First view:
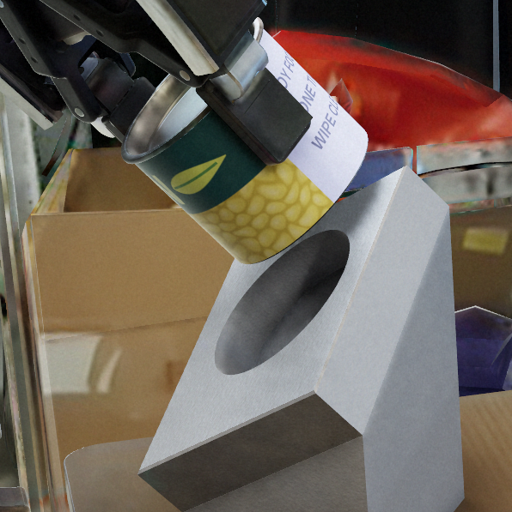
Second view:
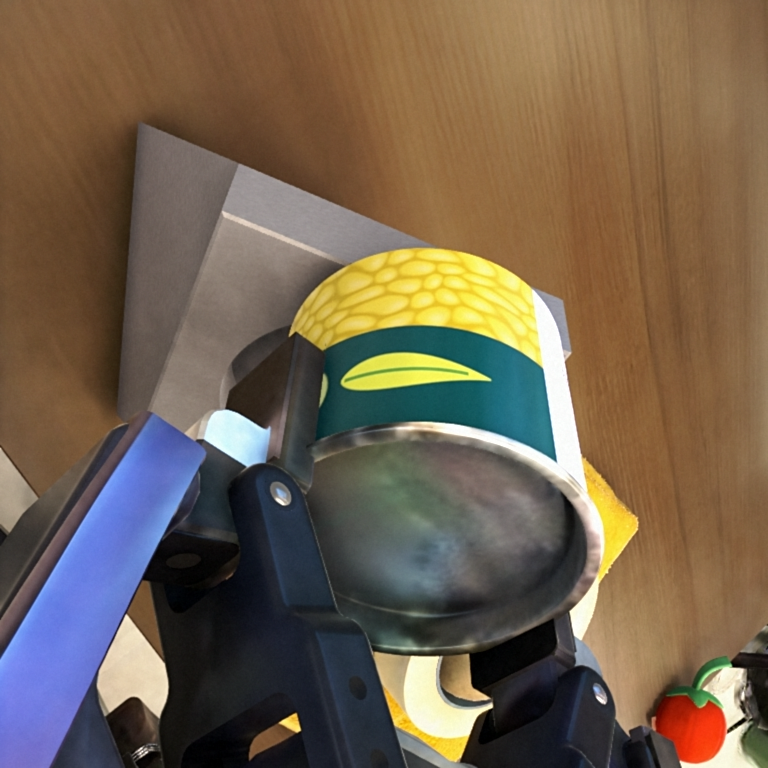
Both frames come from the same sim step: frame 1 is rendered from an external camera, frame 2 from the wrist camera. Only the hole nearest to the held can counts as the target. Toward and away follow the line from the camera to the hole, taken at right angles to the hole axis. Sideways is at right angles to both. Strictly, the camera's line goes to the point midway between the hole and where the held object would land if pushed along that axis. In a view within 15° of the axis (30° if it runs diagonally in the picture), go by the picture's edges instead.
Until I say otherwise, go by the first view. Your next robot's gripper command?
Shift the held can 31.4 mm toward the bottom of the picture and 20.7 mm toward the viewer. Then push it straight in.
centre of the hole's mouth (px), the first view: (281, 301)
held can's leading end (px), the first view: (301, 196)
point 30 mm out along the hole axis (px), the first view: (219, 245)
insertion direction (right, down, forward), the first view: [0.70, 0.61, 0.38]
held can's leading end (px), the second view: (423, 363)
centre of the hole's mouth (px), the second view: (338, 414)
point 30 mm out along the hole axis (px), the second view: (326, 500)
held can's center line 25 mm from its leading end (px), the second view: (421, 439)
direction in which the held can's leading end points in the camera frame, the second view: [0.05, -0.66, 0.75]
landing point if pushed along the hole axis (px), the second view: (424, 328)
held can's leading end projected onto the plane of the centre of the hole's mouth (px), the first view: (327, 220)

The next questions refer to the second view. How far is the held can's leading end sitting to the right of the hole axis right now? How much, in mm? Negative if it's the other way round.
19.9

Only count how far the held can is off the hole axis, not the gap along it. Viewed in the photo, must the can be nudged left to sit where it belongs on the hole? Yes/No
Yes
